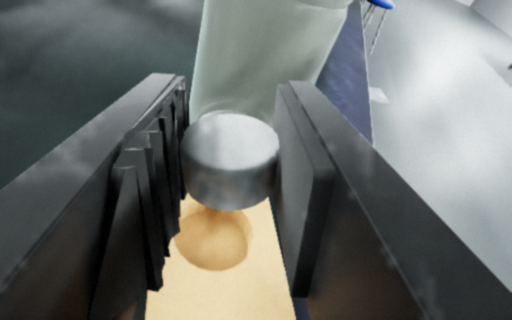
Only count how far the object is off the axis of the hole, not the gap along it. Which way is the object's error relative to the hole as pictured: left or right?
Left
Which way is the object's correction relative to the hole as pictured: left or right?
Right
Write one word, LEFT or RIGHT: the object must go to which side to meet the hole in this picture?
RIGHT
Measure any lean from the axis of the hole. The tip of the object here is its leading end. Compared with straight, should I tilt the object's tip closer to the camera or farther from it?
Farther from the camera.
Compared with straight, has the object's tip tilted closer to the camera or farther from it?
Closer to the camera.
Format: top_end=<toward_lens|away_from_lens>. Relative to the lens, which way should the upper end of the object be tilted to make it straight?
top_end=toward_lens
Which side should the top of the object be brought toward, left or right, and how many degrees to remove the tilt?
Right, 13°
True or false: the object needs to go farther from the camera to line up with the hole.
True
